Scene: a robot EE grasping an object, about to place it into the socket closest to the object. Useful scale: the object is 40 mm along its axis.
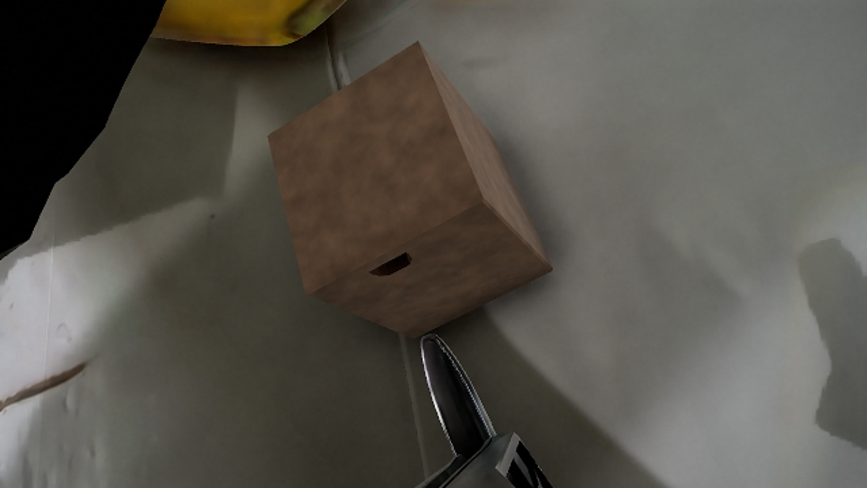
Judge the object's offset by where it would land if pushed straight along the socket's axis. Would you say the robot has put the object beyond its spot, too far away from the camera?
No

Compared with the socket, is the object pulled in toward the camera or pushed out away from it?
Pulled in

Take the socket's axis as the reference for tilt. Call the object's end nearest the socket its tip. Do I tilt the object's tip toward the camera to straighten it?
No.

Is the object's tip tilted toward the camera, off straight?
Yes.

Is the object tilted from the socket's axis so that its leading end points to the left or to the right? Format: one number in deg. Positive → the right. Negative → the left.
-5
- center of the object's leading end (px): (430, 335)
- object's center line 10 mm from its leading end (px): (454, 390)
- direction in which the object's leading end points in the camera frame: [-0.39, -0.85, 0.34]

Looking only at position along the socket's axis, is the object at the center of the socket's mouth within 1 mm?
no
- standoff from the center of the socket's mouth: 19.2 mm
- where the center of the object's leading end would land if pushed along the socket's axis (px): (399, 241)
